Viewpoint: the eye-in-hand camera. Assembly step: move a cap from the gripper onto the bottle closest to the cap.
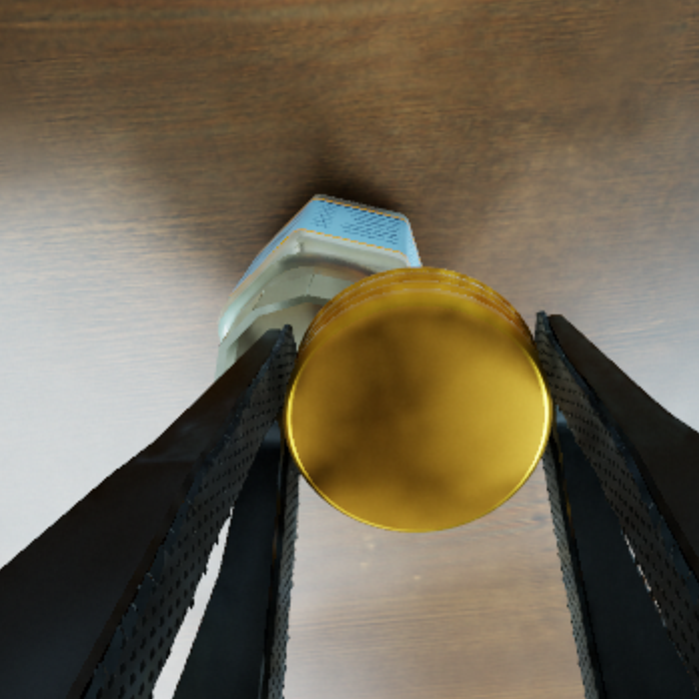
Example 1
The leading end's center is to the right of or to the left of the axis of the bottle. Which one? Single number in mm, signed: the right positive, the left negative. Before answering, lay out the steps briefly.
Leading end at (418, 381), bottle at (315, 386)
Gap along the axis ≈ 4.3 mm
Pushed straight on, it lands at (418, 366)
Its miss has a component of 99.5 px to the right
Scale that way ≈ 5.75 px/mm
Offset = 99.5 / 5.75 = 17.3 mm
Answer: 17.3
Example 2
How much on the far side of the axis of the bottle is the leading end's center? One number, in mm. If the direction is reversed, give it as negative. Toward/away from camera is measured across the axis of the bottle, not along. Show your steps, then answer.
Leading end at (418, 381), bottle at (315, 386)
Gap along the axis ≈ 4.3 mm
Pushed straight on, it lands at (418, 366)
Its miss has a component of 30.3 px nearer to the camera
Scale that way ≈ 4.92 px/mm
Offset = 30.3 / 4.92 = 6.2 mm
Answer: -6.2
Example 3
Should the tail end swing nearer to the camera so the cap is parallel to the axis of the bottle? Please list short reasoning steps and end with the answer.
Leading end at (418, 381)
10 mm back along its center line: (418, 417)
If it were straight, that would be at (418, 422)
The difference has a component of 4.3 px nearer to the camera
At about 5.61 px/mm, that's 4.3 / 5.61 = 0.8 mm
Its tail end leans asin(0.8 / 10) = 5° that way, so its leading end points further from the camera
Answer: no
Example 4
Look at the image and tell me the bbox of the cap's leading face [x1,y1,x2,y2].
[294, 265, 540, 487]
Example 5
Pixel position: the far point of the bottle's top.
(306, 466)
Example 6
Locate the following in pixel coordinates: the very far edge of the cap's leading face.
(401, 486)
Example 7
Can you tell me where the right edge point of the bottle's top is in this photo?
(414, 396)
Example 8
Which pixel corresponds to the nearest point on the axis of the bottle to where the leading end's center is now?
(310, 401)
